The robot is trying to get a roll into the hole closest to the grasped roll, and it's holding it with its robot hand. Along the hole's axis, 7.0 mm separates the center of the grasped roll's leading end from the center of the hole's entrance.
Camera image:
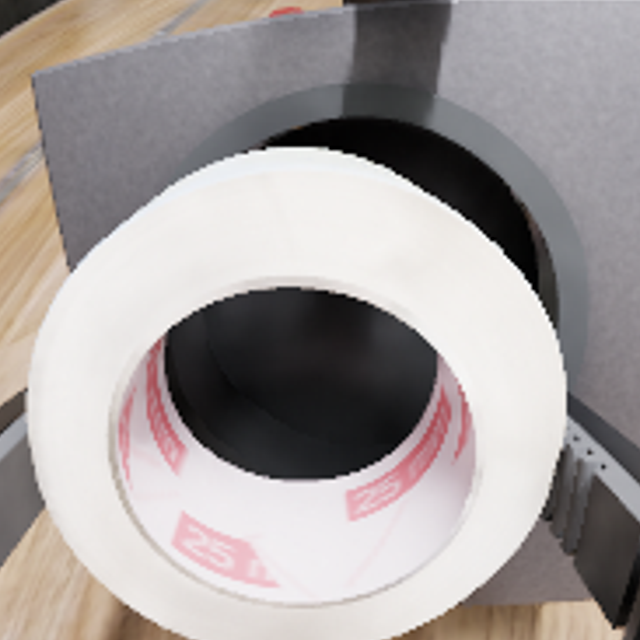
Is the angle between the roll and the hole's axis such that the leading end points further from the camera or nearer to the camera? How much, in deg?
Further, 3 degrees

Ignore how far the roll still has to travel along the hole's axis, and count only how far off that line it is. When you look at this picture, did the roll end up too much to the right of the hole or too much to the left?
left

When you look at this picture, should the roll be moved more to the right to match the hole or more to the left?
right

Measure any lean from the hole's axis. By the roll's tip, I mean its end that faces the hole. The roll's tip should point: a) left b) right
b

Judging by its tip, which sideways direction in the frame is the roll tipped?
Left

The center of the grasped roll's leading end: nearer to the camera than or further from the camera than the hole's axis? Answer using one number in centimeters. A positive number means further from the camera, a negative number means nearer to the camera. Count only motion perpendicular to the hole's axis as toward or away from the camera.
0.7

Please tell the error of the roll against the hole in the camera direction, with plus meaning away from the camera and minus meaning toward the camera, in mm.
+7 mm

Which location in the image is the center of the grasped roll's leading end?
(292, 363)

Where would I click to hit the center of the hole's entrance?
(353, 327)

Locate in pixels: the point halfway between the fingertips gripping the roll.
(298, 411)

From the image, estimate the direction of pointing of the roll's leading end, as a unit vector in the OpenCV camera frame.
[0.03, -0.40, 0.92]

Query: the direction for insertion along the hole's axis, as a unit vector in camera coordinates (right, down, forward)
[0.20, -0.40, 0.90]

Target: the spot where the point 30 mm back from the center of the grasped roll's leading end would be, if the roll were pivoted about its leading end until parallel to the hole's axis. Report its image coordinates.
(244, 466)

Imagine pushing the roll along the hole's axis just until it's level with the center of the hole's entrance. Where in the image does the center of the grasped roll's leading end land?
(299, 346)
